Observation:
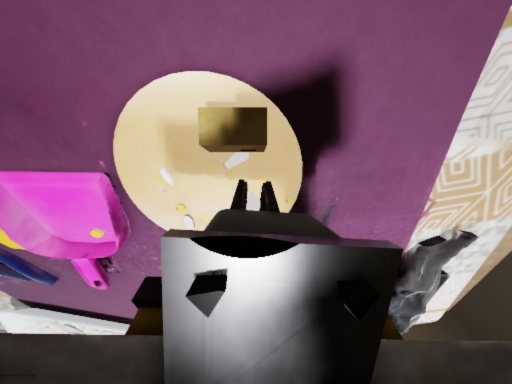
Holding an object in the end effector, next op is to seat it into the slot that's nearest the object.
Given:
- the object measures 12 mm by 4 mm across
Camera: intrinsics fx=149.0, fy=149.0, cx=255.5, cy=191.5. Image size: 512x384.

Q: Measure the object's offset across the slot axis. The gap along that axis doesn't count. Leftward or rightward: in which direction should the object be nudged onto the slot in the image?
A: Leftward
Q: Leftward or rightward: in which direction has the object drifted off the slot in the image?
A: Rightward
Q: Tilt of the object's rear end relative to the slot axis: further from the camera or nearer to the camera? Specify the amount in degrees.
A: Further, 1 degree
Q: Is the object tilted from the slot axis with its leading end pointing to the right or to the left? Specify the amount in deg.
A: Left, 2 degrees
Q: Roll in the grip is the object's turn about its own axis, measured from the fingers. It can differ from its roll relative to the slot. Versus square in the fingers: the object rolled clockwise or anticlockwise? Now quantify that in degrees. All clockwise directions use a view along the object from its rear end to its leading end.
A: Hard to tell from this view: somewhere between 18 degrees clockwise and 15 degrees anticlockwise. A closer look or another angle would help.
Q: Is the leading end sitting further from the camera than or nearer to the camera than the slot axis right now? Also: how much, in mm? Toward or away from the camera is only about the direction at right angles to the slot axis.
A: Unclear from this view: probably between 28 mm nearer and 11 mm nearer. A closer look or another angle would help.
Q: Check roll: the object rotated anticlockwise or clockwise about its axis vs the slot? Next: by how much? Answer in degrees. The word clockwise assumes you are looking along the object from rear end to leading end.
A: Can't tell exactly from this view: probably between 33 degrees clockwise and 0 degrees. I'd look again from closer, or from another side.
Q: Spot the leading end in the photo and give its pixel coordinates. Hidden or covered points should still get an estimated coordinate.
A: (252, 191)
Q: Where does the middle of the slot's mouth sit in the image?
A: (248, 150)
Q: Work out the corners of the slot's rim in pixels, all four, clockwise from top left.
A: (239, 149), (255, 149), (255, 150), (240, 151)
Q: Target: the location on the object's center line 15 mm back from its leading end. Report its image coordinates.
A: (253, 208)
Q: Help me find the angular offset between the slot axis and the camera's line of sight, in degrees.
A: 78 degrees
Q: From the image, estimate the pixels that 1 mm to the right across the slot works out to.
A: 1.1
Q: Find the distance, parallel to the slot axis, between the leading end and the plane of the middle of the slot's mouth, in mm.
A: 36 mm
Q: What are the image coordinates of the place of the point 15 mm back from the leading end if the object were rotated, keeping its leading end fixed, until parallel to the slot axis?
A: (252, 209)
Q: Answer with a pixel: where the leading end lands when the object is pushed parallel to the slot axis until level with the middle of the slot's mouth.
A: (251, 146)
